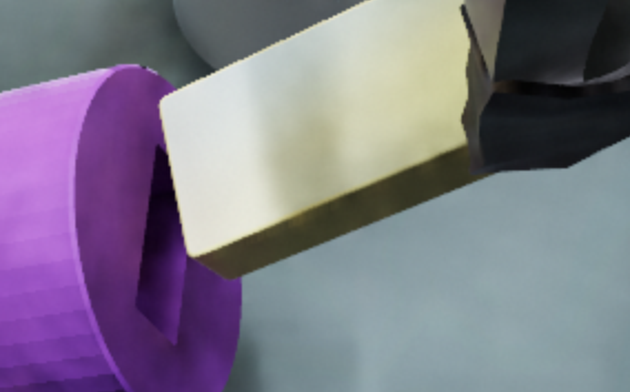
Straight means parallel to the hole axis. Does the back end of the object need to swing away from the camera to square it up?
No
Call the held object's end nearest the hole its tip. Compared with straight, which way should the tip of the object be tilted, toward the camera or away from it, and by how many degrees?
Away from the camera, 3°
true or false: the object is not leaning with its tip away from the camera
true
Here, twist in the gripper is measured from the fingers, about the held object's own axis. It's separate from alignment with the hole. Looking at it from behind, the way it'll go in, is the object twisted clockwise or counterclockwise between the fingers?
counterclockwise
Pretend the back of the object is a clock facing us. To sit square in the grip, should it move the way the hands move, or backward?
It should move the way the hands move, 5°.
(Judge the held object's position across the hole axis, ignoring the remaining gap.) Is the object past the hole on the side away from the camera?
No
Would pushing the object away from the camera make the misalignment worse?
No
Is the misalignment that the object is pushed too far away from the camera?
No
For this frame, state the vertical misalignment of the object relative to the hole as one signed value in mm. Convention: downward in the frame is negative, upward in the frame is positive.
+7 mm
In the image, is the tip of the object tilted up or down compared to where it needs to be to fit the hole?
down
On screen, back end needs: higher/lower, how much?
Lower, 12°
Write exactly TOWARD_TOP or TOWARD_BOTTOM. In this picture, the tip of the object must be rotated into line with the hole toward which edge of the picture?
TOWARD_TOP
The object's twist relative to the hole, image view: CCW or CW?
CCW
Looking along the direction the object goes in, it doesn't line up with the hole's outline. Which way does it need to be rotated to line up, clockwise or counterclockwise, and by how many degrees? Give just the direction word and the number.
clockwise 10
